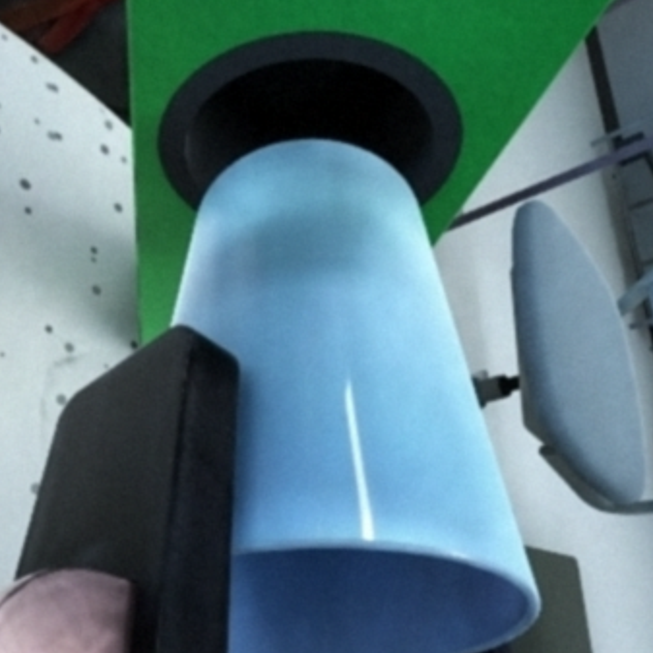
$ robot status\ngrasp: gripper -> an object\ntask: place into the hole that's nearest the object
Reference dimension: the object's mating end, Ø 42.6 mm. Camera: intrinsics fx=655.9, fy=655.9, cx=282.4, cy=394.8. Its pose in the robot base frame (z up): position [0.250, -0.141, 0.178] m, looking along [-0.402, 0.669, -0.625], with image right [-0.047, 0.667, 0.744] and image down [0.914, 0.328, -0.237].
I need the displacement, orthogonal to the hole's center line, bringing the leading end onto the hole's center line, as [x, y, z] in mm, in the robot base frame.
[-0.1, 0.9, 0.0]

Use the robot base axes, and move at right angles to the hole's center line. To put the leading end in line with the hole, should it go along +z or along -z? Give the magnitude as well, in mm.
0.0 mm

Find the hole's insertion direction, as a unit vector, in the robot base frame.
[-1.00, -0.08, 0.00]

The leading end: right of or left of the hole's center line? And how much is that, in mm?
Left, 0.5 mm

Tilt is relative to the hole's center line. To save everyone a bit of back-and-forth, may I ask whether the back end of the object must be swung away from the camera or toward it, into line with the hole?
Away

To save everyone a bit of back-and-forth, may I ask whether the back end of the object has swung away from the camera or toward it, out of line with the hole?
Toward
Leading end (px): (307, 234)
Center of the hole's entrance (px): (309, 160)
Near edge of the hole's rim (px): (306, 58)
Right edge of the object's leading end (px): (419, 230)
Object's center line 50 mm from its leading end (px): (314, 499)
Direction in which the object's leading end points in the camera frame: [0.00, -0.82, 0.58]
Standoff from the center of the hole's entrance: 16.4 mm
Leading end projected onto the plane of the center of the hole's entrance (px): (306, 157)
